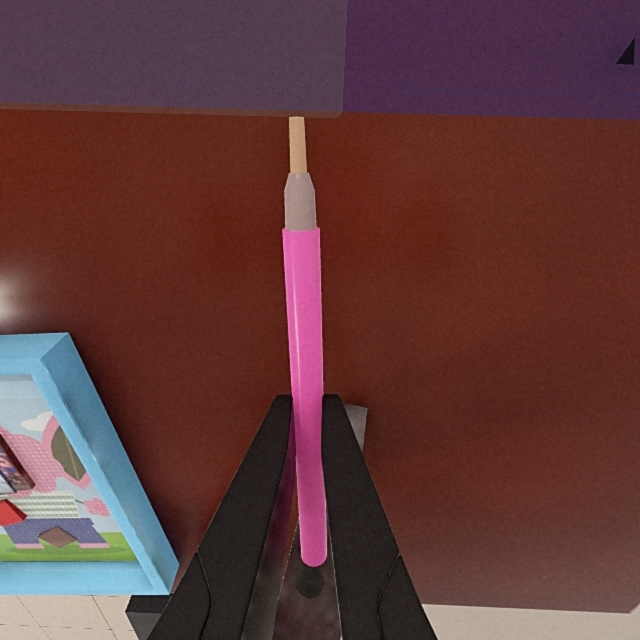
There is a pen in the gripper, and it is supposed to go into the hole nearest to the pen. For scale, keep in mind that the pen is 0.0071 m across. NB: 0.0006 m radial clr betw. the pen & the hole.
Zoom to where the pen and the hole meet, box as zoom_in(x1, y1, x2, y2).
zoom_in(250, 450, 440, 640)
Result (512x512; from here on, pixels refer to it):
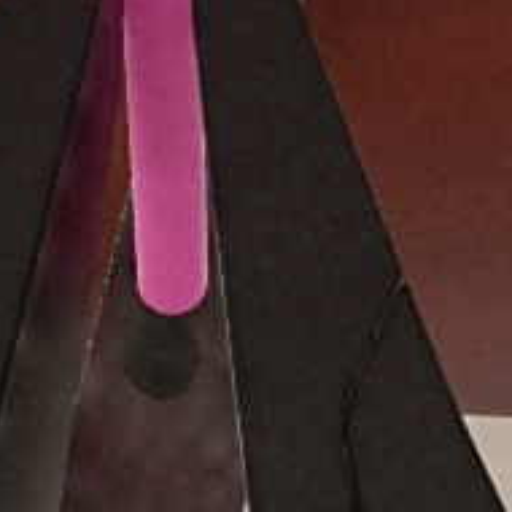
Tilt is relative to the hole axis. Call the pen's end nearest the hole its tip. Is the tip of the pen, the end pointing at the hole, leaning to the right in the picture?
Yes
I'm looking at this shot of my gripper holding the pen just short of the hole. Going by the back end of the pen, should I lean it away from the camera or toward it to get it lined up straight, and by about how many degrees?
Toward the camera, 7°
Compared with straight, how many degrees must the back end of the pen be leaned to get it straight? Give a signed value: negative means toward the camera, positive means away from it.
-7°
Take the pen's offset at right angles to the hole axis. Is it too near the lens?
No
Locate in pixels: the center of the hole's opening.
(160, 354)
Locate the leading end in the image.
(172, 280)
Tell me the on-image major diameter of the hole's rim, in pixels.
87 px
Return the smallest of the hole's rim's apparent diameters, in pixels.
77 px
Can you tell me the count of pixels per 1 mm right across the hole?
9.6
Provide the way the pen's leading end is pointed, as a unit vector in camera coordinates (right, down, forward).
[0.02, 0.93, 0.37]
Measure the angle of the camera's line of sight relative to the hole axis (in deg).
25°
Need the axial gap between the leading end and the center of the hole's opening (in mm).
9.5 mm
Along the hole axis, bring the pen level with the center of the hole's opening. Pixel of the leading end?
(161, 327)
